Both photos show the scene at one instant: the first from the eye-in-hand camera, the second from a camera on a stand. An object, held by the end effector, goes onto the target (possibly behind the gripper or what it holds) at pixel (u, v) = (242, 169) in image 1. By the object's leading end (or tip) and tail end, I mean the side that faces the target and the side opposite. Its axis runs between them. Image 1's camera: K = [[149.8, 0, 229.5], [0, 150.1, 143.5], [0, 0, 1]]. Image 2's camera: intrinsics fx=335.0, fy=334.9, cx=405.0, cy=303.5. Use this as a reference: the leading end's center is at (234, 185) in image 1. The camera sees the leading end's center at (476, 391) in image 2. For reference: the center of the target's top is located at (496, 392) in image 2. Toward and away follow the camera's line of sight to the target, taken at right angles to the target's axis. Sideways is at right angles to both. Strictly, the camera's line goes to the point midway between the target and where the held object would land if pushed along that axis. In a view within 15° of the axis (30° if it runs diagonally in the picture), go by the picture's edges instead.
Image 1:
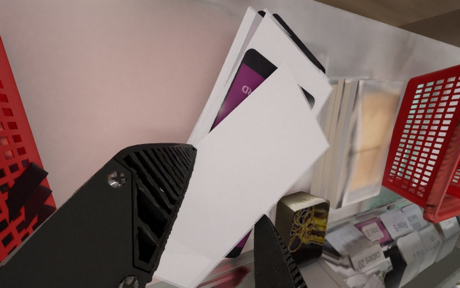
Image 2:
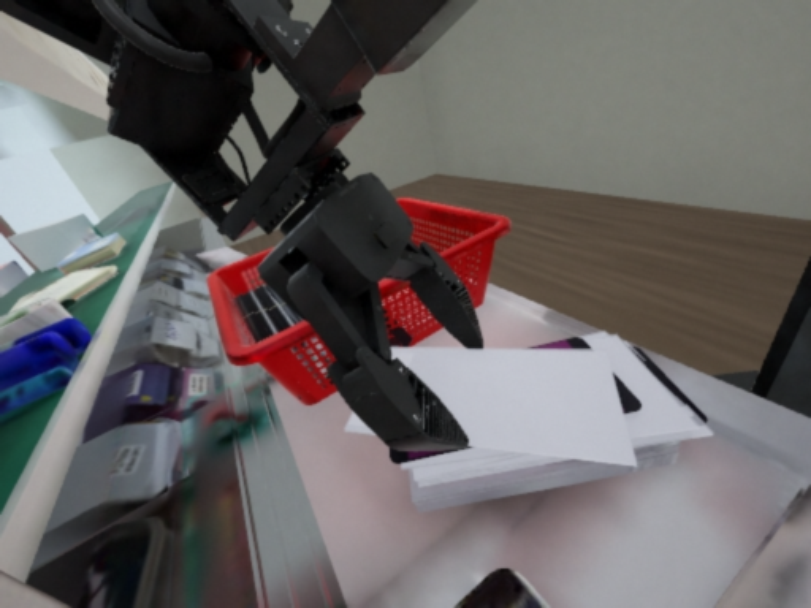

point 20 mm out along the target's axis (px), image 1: (255, 180)
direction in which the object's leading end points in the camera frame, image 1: [-0.34, -0.24, 0.91]
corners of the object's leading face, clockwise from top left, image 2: (385, 348), (606, 351), (637, 466), (344, 431)
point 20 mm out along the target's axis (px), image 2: (494, 372)
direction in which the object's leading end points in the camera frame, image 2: [0.23, 0.82, 0.52]
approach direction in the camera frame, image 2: [0.22, 0.83, 0.52]
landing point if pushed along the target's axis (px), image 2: (476, 394)
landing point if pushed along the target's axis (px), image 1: (232, 183)

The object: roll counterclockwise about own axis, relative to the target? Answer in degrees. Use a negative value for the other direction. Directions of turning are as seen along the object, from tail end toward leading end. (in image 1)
-22

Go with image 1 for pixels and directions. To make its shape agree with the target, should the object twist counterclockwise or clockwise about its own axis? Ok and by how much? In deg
22 deg counterclockwise

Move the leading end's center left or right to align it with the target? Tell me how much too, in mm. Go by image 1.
14 mm right

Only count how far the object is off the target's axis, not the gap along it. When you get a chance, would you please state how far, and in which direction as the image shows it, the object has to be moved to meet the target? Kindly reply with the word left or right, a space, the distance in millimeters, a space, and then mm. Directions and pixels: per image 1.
right 14 mm

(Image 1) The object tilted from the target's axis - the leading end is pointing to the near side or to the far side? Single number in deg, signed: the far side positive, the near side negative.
-1

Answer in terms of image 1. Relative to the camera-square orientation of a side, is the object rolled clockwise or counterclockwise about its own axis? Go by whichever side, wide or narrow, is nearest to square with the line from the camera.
counterclockwise

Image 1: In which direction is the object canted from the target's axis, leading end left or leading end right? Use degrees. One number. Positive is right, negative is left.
+1
